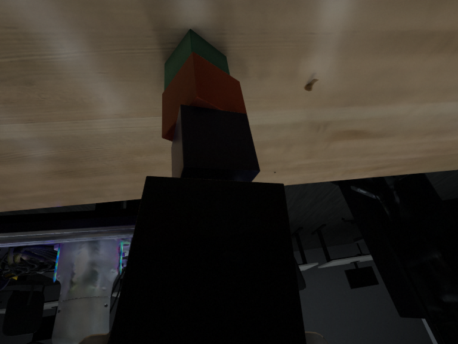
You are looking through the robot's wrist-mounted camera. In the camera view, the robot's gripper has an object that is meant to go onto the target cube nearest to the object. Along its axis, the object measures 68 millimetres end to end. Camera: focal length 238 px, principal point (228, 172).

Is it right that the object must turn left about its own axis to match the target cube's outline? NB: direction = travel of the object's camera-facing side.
No
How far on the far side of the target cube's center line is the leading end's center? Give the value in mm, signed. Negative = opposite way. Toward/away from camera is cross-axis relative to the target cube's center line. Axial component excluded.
-14
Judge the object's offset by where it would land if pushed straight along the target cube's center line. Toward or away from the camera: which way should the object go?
Away from the camera
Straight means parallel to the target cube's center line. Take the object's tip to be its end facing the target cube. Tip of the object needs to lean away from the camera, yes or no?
No
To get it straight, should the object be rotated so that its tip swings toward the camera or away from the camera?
Toward the camera
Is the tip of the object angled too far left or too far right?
Too far right
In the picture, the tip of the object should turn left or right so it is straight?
left
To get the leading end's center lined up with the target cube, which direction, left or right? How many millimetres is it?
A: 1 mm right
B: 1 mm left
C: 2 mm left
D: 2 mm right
D
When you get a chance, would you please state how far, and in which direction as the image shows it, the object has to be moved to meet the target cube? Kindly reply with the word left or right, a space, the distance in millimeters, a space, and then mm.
right 2 mm
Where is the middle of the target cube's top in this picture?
(213, 188)
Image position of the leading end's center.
(212, 207)
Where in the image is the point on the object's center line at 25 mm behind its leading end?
(211, 250)
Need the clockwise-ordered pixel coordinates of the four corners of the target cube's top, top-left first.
(183, 166), (261, 171), (234, 203), (171, 202)
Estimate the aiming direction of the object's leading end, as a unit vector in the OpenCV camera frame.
[0.00, -0.84, 0.54]
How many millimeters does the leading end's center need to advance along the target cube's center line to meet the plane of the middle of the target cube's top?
20 mm
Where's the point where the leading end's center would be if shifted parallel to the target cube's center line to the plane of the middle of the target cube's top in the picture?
(209, 178)
